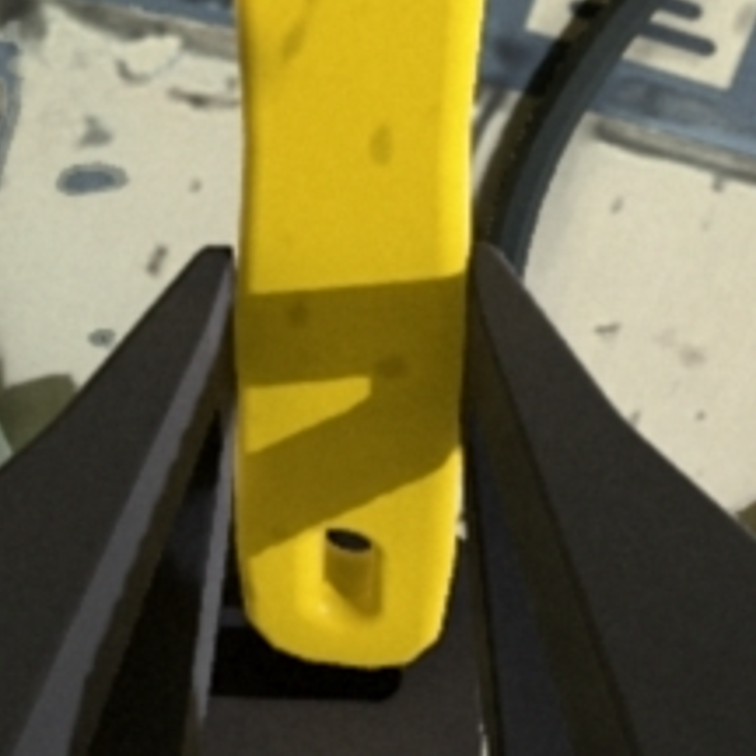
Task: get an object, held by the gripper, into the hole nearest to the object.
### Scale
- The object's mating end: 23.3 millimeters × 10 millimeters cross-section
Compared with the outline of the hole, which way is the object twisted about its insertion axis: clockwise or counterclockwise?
It's twisted clockwise.
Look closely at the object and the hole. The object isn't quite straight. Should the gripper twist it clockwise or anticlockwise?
anticlockwise
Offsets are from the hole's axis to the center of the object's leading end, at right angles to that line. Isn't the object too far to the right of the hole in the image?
Yes
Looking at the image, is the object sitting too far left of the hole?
No
